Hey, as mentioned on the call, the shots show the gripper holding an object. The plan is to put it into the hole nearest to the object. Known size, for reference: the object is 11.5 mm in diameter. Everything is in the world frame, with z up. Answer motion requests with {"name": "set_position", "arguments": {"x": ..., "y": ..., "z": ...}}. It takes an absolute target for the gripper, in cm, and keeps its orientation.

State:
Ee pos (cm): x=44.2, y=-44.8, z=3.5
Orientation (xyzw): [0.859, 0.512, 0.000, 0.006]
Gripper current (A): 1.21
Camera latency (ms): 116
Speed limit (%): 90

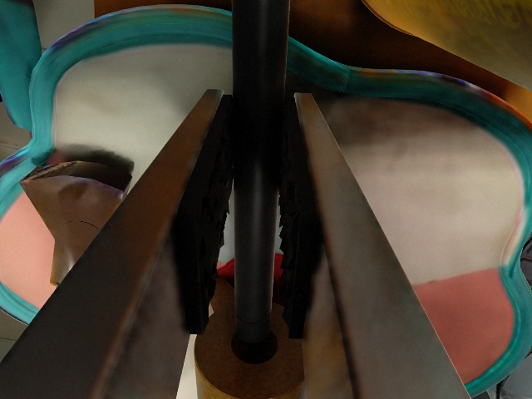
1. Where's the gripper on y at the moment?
-44.8
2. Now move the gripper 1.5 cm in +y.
{"name": "set_position", "arguments": {"x": 44.2, "y": -43.3, "z": 3.5}}
